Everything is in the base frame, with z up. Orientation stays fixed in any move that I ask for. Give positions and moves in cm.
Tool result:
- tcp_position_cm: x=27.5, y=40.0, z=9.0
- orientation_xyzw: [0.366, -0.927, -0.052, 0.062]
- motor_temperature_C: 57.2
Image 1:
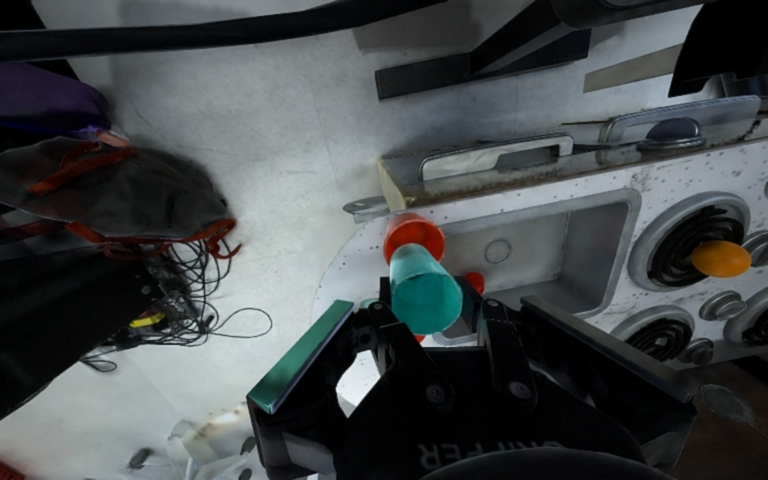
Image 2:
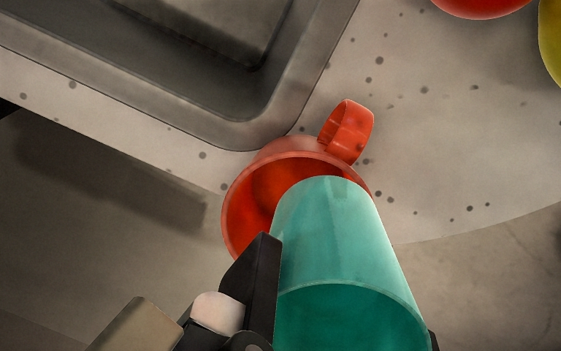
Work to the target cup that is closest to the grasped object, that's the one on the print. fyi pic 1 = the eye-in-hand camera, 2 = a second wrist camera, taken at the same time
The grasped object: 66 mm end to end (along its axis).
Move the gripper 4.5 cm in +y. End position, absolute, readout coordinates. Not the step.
x=27.5, y=44.5, z=9.0

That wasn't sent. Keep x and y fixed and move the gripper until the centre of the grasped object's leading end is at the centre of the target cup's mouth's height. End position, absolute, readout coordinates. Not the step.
x=27.5, y=40.0, z=8.5
